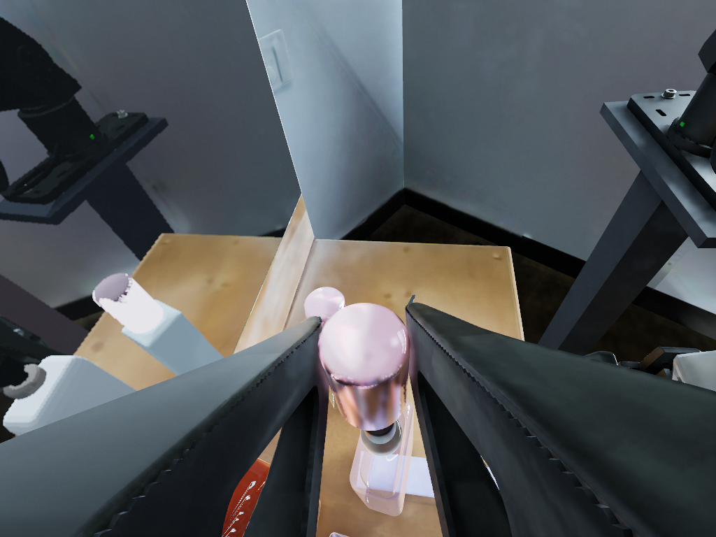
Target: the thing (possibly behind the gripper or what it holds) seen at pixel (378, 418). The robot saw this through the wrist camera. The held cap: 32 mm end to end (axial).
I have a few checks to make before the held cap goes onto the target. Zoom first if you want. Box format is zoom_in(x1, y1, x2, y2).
zoom_in(300, 300, 490, 490)
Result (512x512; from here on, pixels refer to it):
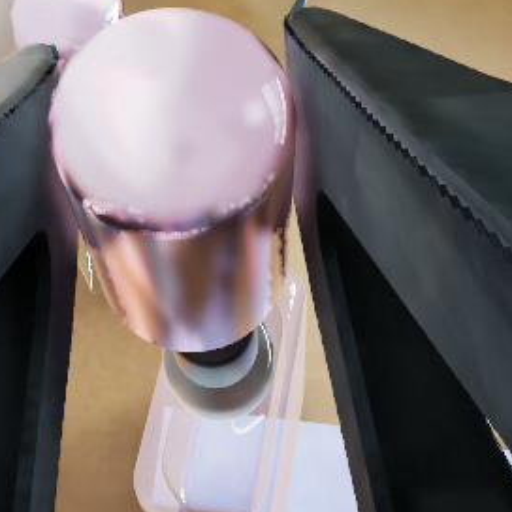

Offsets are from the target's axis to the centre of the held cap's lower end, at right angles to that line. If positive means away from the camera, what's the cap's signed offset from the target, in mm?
-3.0 mm

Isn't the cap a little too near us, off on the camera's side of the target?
Yes

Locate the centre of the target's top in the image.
x=210, y=318

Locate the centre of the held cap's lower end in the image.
x=191, y=251

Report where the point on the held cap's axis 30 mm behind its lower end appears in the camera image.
x=169, y=105

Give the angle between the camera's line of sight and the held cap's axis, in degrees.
20°

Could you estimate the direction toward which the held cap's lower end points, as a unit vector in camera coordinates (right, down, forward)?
[0.08, 0.64, 0.76]

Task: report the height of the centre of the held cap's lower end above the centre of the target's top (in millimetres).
30.9 mm

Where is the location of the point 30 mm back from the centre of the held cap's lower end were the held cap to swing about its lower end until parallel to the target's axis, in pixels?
x=160, y=103

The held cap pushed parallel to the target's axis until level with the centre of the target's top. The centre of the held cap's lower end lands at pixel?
x=211, y=343

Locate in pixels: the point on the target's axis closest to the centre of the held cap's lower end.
x=190, y=222
